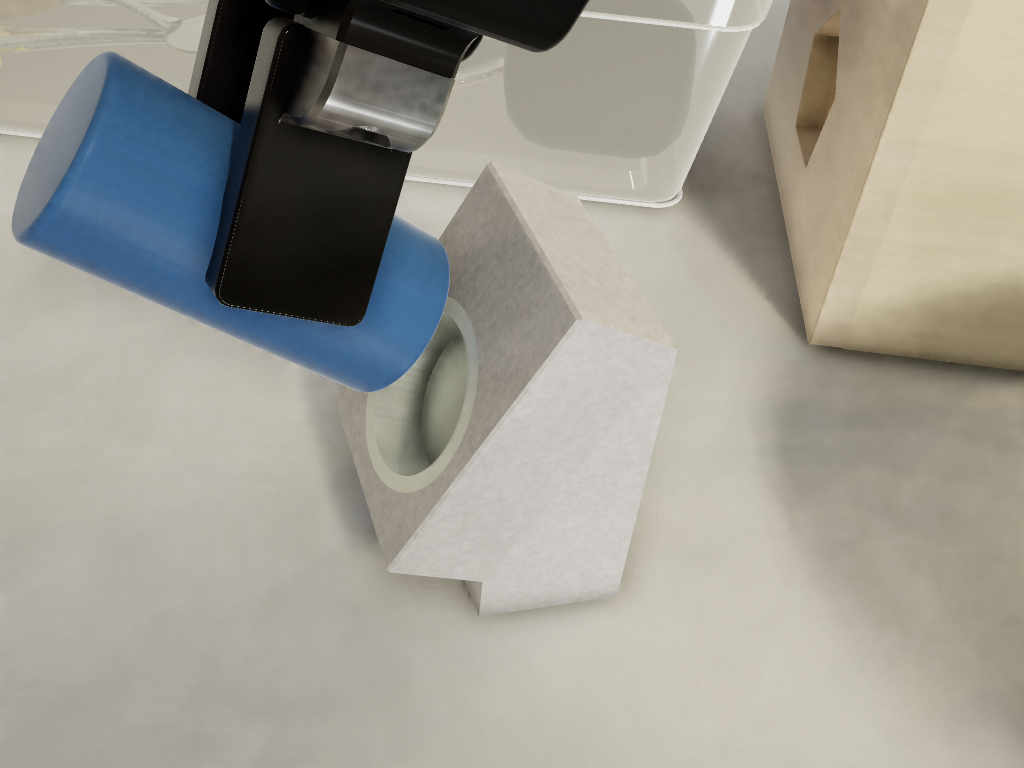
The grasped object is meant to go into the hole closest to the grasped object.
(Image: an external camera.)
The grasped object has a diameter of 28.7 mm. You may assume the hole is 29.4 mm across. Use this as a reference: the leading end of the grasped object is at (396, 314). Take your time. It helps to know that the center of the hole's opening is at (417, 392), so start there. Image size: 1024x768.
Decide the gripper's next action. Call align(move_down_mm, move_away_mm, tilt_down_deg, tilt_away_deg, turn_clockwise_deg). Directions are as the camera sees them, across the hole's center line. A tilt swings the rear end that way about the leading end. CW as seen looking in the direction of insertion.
align(12.0, 2.7, 10, 1, 0)
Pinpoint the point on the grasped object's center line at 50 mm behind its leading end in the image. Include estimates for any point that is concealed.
(112, 170)
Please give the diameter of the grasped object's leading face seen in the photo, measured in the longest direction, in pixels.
172 px
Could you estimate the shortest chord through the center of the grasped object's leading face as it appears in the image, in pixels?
84 px
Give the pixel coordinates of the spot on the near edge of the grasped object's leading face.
(442, 323)
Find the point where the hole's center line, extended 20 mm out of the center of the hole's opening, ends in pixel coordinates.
(315, 369)
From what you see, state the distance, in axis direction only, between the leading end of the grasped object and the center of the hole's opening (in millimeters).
9.4 mm
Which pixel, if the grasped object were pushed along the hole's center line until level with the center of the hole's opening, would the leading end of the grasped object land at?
(442, 327)
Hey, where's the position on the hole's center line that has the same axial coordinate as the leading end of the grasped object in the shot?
(371, 381)
